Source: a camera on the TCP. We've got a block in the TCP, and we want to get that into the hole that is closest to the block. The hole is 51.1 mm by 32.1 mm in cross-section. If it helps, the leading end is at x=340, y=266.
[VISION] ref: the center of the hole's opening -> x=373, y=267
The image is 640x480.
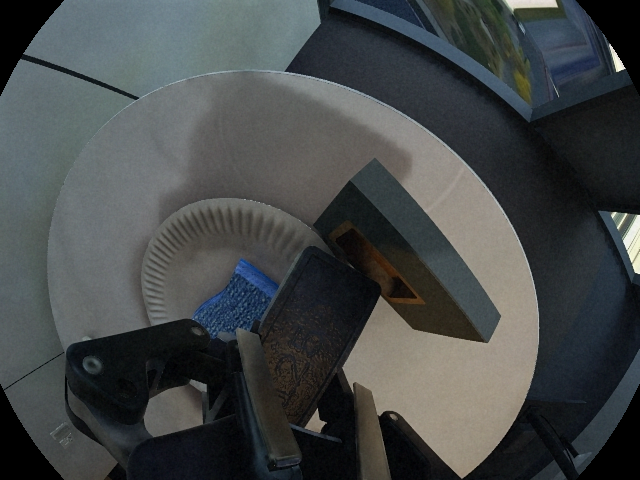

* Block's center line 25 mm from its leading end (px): x=320, y=303
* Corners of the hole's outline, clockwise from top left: x=333, y=240, x=352, y=227, x=418, y=298, x=388, y=297
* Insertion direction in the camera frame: [0.68, -0.67, 0.30]
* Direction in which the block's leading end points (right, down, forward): [0.48, -0.84, 0.25]
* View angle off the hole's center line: 69°
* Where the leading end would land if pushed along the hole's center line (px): x=349, y=257
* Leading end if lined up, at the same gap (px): x=364, y=278
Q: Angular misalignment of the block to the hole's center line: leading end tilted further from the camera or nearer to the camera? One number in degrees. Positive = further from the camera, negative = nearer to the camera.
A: -6
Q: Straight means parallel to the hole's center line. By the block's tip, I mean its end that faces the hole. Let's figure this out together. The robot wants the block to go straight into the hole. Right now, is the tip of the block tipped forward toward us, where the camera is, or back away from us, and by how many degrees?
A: Forward toward us, 6 degrees.
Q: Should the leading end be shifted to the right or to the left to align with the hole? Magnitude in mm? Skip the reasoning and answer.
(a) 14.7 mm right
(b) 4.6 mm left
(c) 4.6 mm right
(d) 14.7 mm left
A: a
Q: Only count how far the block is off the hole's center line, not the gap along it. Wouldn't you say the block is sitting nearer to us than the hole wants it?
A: No
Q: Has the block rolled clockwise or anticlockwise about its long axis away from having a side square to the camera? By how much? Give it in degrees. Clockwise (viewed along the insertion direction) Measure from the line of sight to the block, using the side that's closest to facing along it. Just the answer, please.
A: Clockwise, 14°
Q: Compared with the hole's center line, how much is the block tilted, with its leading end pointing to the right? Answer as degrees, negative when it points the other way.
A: -15
